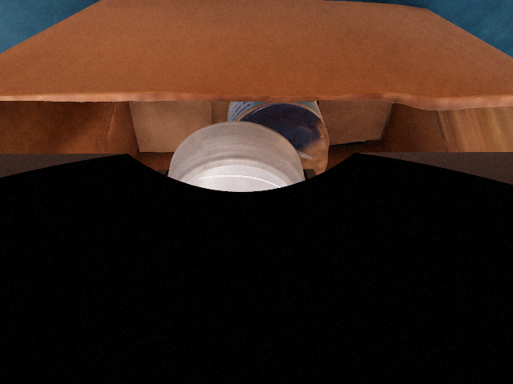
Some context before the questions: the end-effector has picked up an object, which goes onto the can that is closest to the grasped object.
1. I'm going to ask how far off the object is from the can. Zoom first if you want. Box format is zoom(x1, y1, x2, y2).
zoom(110, 0, 430, 320)
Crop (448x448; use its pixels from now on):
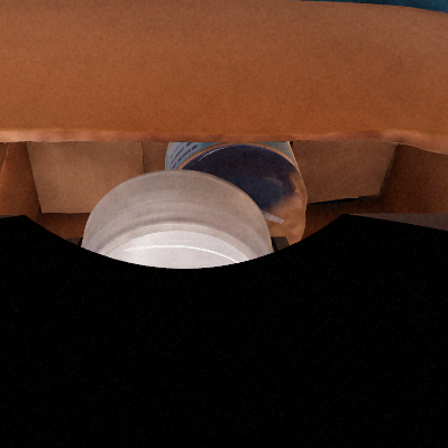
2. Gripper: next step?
Tilt the object's back end 3° away from the camera, pivoting on its leading end. Shift the object 26.4 mm right and 18.7 mm away from the camera. Then guide it straight on.
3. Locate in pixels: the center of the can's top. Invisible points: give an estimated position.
(238, 230)
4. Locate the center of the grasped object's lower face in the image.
(178, 251)
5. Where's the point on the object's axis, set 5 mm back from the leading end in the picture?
(178, 259)
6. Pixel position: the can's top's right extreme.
(306, 224)
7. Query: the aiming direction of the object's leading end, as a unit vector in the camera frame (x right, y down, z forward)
[-0.04, -0.67, 0.74]
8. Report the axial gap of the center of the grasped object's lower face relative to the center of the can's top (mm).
31.5 mm
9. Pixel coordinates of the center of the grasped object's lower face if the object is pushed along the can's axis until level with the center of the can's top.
(177, 202)
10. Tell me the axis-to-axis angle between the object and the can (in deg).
3°
